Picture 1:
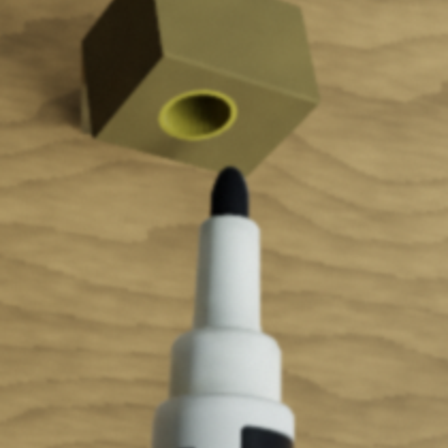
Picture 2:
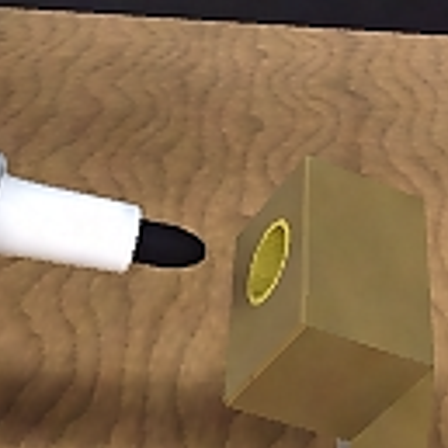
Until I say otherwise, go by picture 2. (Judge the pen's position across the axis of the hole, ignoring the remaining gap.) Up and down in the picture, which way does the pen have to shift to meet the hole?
Up

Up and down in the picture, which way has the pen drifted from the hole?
Down

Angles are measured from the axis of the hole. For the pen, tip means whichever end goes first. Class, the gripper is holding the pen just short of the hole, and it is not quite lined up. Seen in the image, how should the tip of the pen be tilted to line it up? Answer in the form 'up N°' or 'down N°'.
down 8°

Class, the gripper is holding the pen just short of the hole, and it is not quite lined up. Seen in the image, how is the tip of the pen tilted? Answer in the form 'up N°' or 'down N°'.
up 8°

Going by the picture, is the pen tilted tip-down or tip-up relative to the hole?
tip-up

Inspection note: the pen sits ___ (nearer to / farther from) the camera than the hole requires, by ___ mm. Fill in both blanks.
Nearer to, 2.5 mm

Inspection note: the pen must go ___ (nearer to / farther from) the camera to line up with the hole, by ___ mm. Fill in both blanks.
Farther from, 2.5 mm

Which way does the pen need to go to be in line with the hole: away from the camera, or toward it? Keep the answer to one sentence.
It needs to go away from the camera.

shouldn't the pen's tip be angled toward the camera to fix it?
no

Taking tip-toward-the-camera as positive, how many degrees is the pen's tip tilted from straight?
12 degrees
